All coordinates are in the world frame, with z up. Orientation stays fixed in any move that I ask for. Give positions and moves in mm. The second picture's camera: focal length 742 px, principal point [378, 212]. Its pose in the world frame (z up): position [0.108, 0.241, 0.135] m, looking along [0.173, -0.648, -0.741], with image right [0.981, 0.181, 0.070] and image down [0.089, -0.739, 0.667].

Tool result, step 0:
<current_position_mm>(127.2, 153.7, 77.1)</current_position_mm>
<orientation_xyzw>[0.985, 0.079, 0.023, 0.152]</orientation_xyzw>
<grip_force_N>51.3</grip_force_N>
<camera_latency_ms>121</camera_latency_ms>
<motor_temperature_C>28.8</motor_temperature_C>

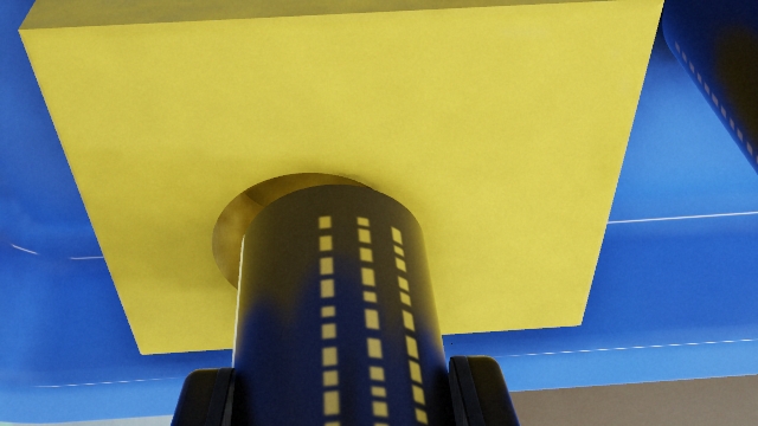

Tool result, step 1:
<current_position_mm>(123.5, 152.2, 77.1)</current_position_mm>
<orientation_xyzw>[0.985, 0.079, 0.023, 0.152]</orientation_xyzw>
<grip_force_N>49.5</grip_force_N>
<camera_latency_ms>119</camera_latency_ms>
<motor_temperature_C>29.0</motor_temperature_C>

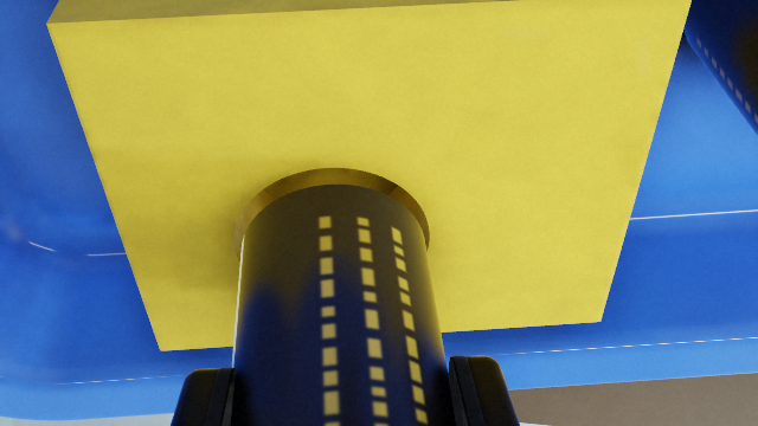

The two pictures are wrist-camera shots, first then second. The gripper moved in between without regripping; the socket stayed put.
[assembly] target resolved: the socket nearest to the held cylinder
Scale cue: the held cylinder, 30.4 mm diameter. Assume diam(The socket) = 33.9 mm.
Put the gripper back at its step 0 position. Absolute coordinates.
(127.2, 153.7, 77.1)

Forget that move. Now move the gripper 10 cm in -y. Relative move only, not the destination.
(0.0, -100.0, 0.0)
